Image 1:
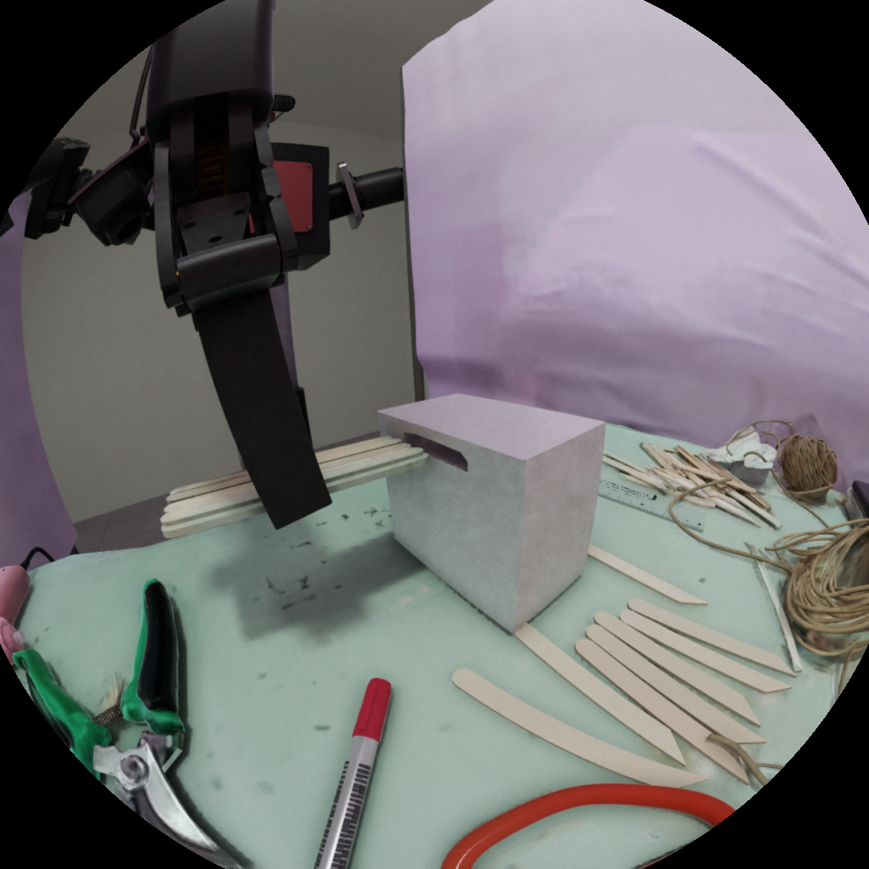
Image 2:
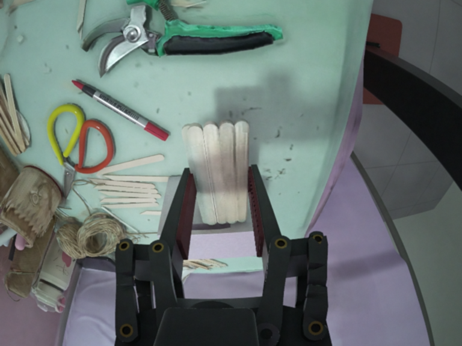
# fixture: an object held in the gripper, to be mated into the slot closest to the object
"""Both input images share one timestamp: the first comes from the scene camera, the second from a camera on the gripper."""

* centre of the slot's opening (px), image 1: [431, 448]
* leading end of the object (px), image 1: [407, 446]
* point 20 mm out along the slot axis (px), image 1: [392, 461]
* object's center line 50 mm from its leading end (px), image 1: [308, 472]
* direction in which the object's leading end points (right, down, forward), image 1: [0.81, -0.21, 0.55]
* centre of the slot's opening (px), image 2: [207, 226]
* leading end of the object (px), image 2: [225, 222]
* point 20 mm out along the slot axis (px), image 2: [204, 215]
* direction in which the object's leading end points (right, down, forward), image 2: [0.04, 0.71, 0.70]
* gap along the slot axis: 2 mm
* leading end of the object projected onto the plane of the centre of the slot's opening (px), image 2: [225, 223]
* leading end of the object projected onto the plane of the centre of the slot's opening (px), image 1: [410, 445]
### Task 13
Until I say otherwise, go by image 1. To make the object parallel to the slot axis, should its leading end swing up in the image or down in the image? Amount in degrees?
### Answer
up, 1.2°
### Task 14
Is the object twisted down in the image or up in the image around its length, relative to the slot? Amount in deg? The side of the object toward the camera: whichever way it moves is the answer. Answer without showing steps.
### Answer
up, 1.9°
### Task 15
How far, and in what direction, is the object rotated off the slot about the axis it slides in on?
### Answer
1.9 degrees counterclockwise
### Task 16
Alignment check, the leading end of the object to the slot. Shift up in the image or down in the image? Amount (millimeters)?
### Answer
down, 4 mm
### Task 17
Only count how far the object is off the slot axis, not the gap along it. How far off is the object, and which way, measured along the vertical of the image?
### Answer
4 mm toward the top
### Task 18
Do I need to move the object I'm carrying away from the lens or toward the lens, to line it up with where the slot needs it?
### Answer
I need to move it toward the lens.
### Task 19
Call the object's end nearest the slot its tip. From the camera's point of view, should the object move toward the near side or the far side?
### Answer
Toward the near side.
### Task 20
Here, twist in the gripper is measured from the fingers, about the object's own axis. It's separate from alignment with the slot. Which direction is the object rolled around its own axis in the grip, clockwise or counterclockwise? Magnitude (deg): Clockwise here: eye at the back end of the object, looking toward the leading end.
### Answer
counterclockwise, 2.6°
